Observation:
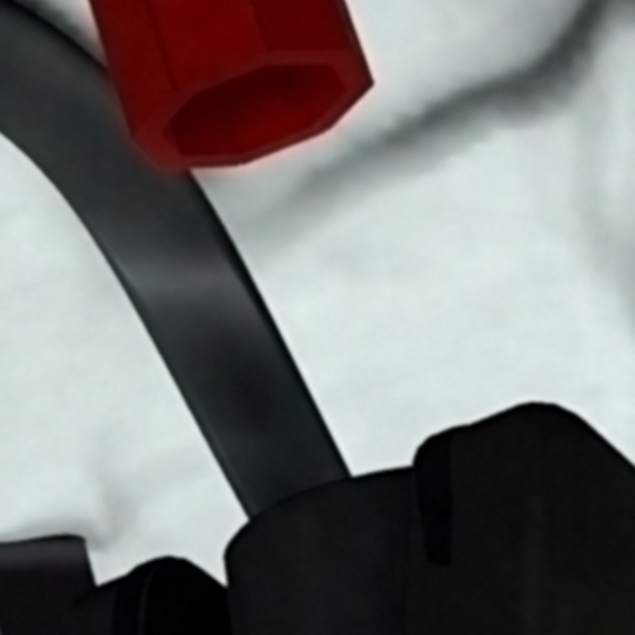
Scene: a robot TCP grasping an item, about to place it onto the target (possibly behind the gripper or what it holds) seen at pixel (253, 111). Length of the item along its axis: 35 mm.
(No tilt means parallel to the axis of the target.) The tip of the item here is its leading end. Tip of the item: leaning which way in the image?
Right
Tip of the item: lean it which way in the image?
Left
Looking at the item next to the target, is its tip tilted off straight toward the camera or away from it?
Its tip is tilted off away from the camera.
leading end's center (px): (402, 529)
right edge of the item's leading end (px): (581, 496)
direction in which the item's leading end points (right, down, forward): [-0.13, -0.87, 0.47]
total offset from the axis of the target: 0.7 mm
